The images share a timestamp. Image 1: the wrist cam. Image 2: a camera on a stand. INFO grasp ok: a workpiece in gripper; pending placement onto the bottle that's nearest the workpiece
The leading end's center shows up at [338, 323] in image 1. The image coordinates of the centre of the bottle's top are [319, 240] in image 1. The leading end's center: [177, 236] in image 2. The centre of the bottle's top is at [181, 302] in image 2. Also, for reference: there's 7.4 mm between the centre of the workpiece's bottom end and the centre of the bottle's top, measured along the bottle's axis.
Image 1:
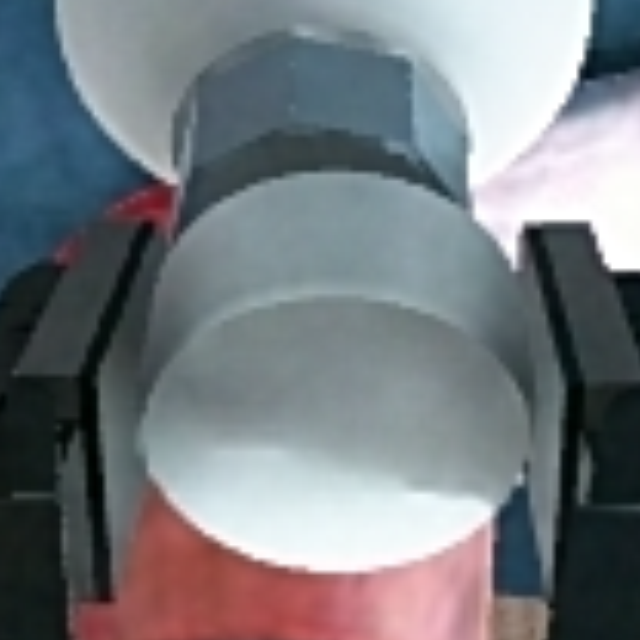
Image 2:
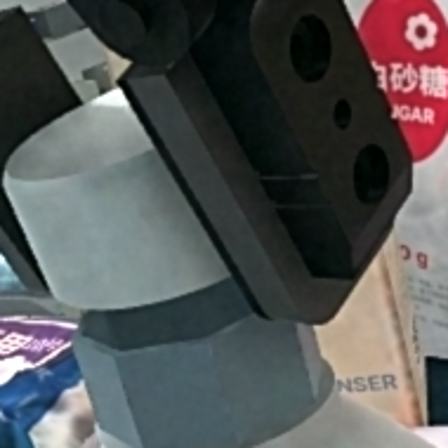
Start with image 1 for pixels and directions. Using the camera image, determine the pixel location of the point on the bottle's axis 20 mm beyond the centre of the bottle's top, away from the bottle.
[317, 390]
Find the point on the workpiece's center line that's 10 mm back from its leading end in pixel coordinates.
[337, 391]
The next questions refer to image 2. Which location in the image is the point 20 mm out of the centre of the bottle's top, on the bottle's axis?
[139, 157]
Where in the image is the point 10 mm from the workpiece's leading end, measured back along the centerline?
[151, 168]
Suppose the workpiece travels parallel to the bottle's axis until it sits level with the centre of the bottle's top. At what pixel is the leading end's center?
[192, 287]
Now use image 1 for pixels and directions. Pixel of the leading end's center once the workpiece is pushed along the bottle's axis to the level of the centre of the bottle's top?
[338, 270]
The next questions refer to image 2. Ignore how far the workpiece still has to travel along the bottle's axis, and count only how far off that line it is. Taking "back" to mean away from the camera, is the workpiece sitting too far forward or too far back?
too far back
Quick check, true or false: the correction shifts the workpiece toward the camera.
True
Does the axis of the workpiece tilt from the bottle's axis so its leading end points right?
Yes
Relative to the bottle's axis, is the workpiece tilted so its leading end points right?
Yes
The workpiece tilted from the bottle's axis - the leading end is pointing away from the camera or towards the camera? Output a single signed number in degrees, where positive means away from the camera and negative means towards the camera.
5
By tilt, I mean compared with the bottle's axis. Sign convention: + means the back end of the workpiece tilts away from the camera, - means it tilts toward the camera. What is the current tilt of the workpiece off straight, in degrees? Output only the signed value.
-5
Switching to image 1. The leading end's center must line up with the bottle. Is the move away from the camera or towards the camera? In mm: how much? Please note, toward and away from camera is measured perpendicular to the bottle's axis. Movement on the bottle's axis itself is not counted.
Towards, 4 mm
